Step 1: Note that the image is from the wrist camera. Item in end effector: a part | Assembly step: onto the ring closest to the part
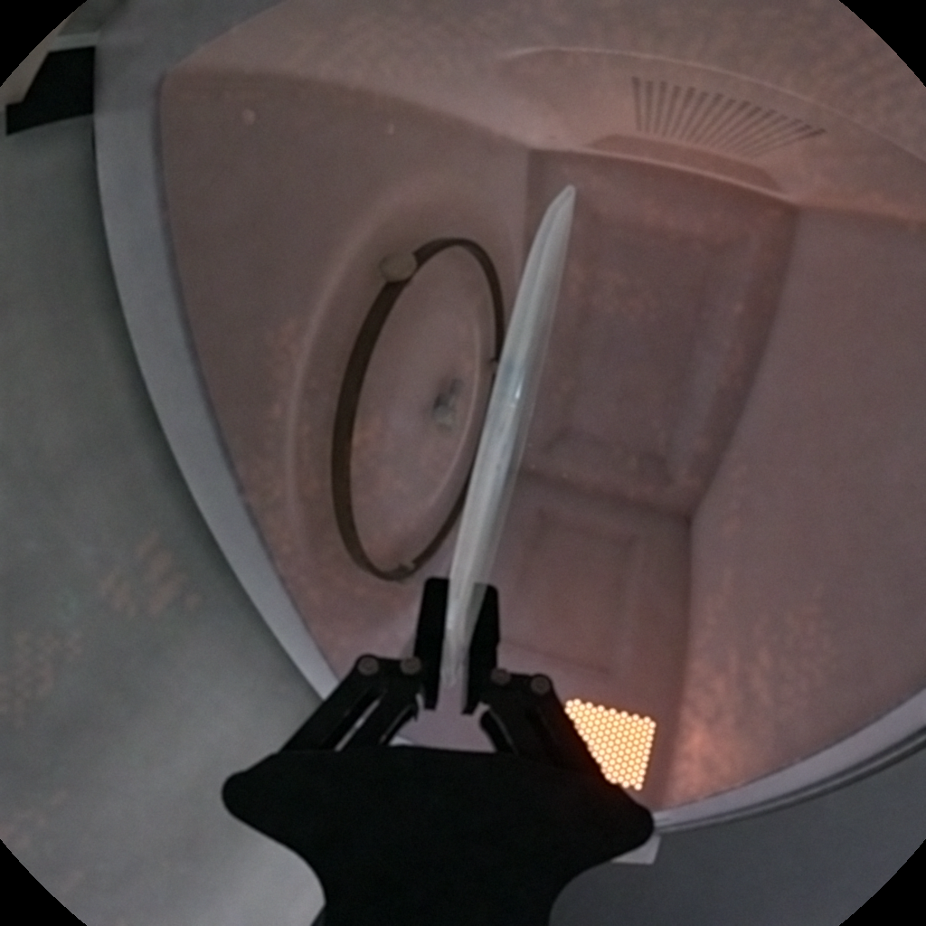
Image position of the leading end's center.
[496, 433]
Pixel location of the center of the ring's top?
[450, 416]
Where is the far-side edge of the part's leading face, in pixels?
[501, 433]
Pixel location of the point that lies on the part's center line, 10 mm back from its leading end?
[515, 438]
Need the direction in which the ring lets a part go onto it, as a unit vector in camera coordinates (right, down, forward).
[-0.92, -0.26, 0.30]
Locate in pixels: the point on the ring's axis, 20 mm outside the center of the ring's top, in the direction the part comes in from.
[486, 424]
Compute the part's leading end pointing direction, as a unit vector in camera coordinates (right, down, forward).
[-0.96, -0.24, 0.10]
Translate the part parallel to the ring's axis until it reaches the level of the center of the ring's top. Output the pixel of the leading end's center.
[449, 421]
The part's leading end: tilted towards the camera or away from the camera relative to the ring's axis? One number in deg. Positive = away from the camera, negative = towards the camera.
-11.7
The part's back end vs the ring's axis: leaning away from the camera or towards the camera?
away
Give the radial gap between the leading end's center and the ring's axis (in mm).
3.0 mm
